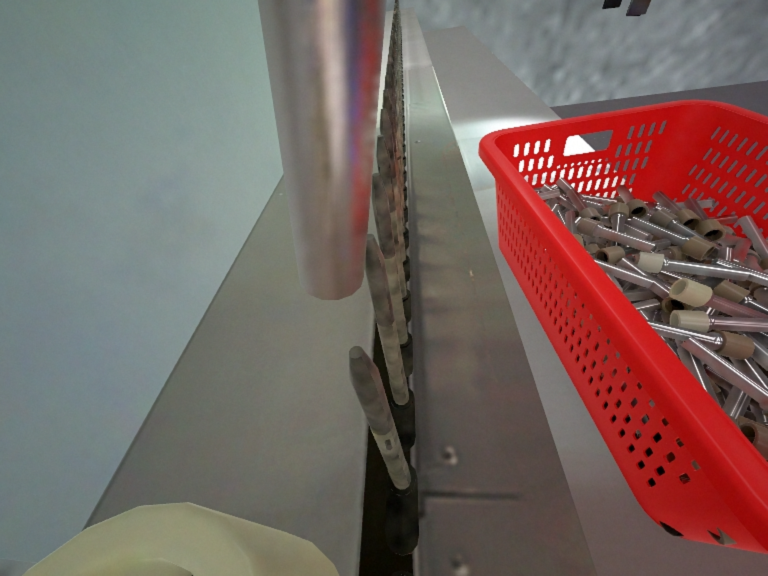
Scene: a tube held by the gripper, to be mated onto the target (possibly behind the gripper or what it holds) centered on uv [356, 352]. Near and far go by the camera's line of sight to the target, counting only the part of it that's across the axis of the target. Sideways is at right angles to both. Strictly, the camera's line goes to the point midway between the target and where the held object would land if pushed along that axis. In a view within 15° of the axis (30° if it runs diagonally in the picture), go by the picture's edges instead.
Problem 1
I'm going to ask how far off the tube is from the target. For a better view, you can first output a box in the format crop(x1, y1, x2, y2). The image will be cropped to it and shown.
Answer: crop(110, 110, 410, 410)
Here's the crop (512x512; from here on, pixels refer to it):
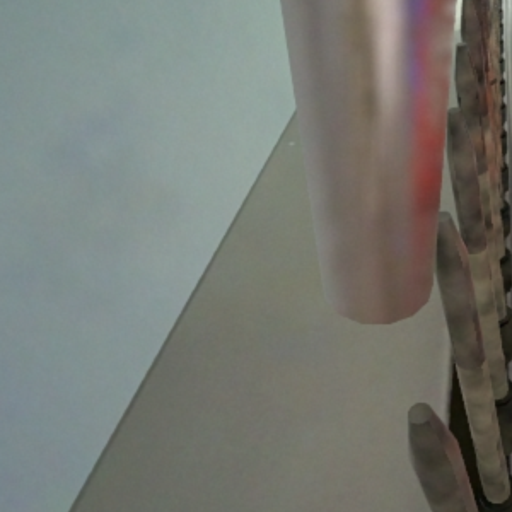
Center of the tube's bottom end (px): [378, 282]
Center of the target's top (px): [419, 413]
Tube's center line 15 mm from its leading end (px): [374, 166]
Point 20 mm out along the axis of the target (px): [390, 331]
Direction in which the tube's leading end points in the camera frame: [-0.11, 0.66, 0.74]

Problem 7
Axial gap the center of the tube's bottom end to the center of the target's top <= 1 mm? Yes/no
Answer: No
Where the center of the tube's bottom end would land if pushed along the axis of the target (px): [429, 427]
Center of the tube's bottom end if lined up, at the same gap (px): [367, 267]

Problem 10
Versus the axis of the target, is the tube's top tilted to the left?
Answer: No

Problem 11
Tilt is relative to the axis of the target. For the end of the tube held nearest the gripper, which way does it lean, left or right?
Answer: right

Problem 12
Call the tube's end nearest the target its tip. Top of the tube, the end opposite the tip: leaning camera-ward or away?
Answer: Camera-ward

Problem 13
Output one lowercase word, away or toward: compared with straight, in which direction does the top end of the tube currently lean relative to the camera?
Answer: toward

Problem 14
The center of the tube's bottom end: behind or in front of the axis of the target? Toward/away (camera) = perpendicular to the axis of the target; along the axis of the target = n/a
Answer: In front

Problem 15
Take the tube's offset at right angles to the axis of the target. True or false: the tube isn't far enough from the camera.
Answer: True
